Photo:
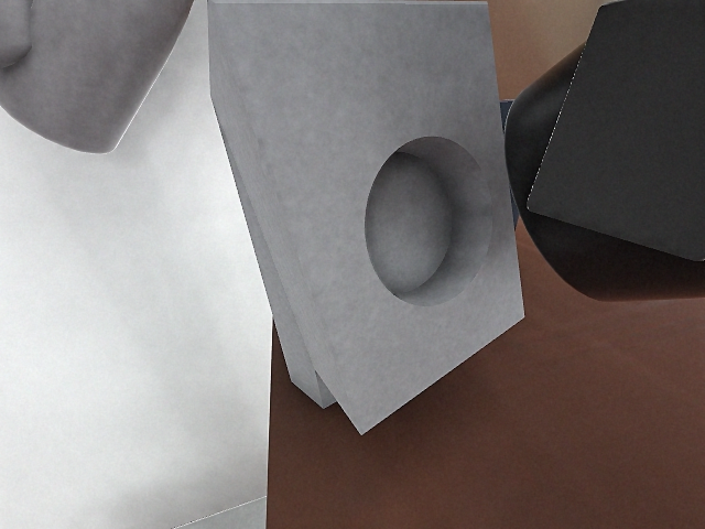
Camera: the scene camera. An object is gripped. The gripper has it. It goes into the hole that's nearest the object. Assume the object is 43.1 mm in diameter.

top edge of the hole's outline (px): [436, 136]
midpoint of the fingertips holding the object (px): [697, 200]
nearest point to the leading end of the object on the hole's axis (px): [547, 224]

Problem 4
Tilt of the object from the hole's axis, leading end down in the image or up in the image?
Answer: down
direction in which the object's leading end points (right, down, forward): [-0.41, 0.19, 0.89]
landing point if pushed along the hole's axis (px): [464, 200]
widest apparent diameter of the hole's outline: 171 px
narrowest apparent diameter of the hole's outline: 127 px
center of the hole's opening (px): [437, 225]
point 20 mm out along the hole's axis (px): [509, 224]

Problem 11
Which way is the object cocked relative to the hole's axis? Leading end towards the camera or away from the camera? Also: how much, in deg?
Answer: 0 deg

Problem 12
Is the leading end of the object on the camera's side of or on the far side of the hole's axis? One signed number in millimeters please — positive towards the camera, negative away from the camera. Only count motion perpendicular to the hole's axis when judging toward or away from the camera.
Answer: -10.1

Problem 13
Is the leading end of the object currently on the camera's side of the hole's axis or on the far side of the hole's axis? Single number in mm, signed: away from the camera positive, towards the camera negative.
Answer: +10.1
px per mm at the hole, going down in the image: 3.8
